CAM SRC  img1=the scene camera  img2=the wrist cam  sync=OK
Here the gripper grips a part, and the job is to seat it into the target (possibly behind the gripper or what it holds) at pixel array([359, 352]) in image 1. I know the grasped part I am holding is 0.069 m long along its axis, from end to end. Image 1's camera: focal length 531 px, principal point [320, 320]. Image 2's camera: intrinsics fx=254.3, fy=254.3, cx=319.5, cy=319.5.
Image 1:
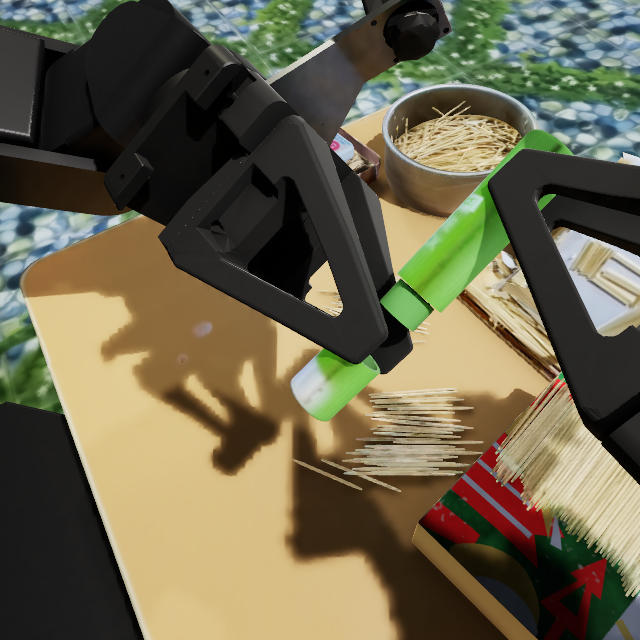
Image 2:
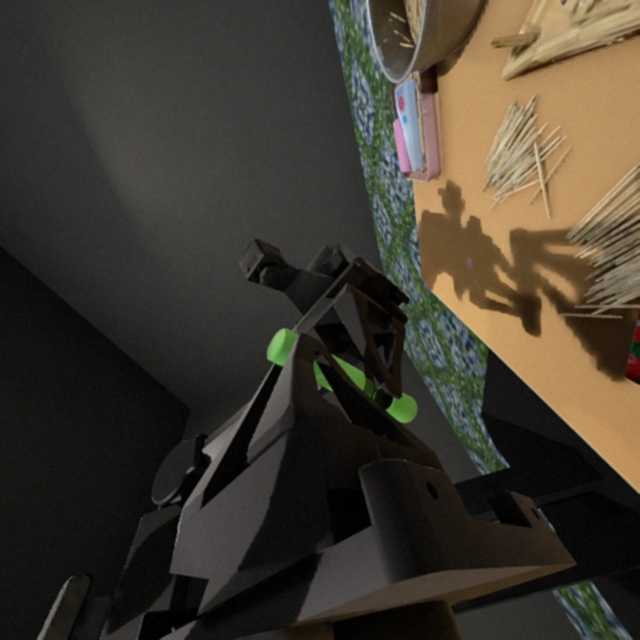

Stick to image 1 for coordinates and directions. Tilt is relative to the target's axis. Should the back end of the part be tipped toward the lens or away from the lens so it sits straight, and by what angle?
Toward the lens, 2°

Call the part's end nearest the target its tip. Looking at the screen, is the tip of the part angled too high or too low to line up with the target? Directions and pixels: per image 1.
Too low

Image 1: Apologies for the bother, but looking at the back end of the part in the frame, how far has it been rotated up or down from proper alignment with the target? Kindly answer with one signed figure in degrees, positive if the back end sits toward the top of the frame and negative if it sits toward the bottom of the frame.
+3°
